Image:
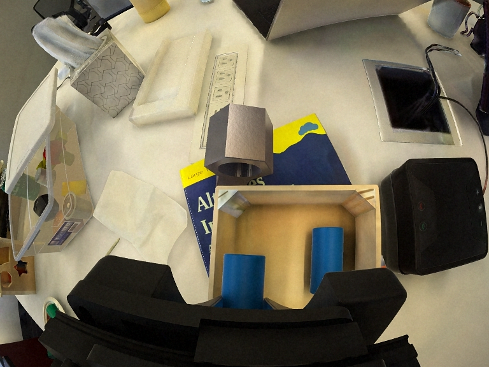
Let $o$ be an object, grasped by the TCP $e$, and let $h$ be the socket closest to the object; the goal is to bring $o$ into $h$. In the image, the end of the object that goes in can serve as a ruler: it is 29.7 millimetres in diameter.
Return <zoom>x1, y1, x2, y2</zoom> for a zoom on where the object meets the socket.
<zoom>140, 100, 340, 300</zoom>
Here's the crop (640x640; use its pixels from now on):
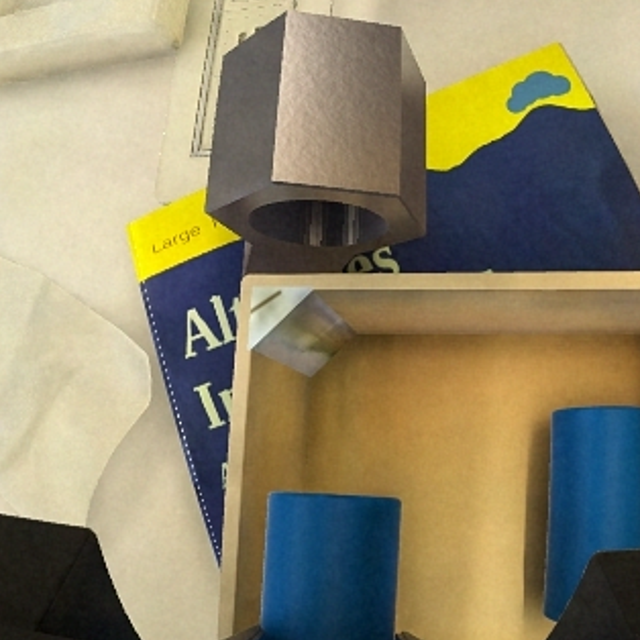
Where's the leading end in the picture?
(335, 494)
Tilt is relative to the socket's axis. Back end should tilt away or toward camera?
away
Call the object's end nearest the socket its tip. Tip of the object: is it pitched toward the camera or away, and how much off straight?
Away, 4.0°
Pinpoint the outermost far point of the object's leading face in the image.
(333, 495)
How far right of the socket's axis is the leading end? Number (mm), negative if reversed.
7
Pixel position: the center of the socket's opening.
(317, 225)
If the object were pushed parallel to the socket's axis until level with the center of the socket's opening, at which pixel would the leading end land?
(347, 225)
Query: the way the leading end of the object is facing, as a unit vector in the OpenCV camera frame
[0.05, -0.94, 0.33]
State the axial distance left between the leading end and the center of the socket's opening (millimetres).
62 mm
